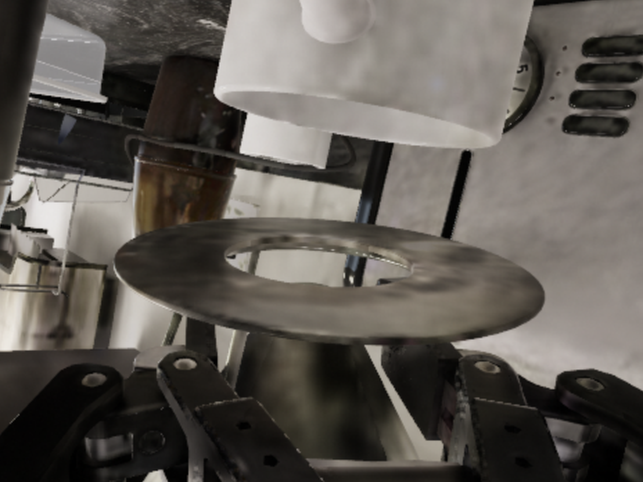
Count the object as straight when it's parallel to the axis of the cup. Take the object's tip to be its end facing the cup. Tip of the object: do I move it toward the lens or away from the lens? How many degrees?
Away from the lens, 9°
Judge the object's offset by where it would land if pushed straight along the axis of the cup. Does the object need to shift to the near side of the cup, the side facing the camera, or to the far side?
far
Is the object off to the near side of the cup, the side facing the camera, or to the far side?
near
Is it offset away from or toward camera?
Toward
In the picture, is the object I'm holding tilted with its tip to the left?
Yes
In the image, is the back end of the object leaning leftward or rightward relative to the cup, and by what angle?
Rightward, 8°
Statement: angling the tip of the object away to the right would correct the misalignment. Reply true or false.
true
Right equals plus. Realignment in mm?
0.8 mm
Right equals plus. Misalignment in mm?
-0.8 mm
